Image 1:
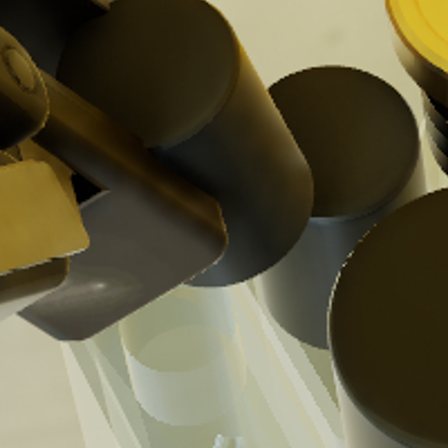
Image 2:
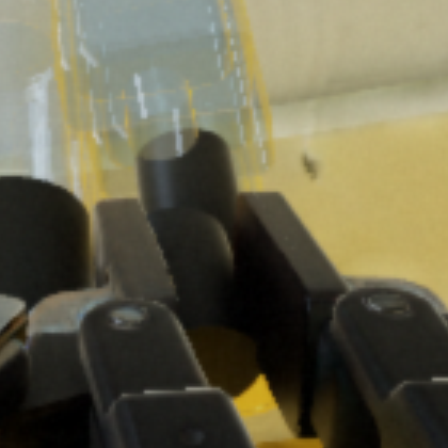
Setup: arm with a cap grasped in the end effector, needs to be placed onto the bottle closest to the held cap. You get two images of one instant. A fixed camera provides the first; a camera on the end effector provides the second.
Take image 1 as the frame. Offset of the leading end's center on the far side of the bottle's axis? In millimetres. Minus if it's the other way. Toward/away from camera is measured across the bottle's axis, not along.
+0.4
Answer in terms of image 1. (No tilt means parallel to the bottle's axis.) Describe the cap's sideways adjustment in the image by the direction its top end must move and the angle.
Right, 11°
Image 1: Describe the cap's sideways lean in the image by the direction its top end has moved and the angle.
Left, 11°
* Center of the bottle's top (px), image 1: (177, 321)
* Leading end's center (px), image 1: (223, 206)
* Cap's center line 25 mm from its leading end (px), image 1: (151, 80)
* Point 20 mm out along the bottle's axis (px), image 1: (156, 223)
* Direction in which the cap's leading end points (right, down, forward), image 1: [0.29, 0.50, 0.82]
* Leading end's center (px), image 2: (170, 250)
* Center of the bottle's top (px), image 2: (162, 137)
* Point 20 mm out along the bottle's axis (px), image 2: (175, 223)
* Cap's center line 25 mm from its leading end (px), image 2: (198, 358)
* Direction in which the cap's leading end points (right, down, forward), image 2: [-0.02, -0.62, 0.78]
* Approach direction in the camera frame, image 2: [0.01, -0.76, 0.65]
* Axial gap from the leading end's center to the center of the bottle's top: 20.1 mm
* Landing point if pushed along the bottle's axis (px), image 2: (158, 163)
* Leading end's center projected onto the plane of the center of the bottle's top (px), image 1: (243, 304)
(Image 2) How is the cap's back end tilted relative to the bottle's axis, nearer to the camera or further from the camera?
Nearer
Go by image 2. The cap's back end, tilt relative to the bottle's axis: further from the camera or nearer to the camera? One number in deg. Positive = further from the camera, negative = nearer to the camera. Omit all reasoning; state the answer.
-10
